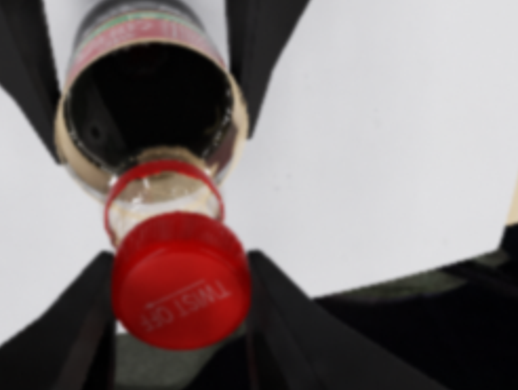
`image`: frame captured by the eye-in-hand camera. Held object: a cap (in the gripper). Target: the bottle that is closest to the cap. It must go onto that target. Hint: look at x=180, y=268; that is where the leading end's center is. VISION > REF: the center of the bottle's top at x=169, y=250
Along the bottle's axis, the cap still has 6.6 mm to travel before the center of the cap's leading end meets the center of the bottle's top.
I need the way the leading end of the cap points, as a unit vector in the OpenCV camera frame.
[-0.02, -0.40, 0.92]
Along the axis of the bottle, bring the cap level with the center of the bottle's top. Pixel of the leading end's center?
x=177, y=249
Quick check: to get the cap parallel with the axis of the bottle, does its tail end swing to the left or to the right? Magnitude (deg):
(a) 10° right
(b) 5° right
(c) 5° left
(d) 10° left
b
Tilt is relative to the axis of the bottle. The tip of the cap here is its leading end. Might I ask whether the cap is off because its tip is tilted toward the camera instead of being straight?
No
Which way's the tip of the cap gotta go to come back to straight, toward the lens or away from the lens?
Toward
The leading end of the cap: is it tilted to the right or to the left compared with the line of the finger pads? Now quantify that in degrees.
0°
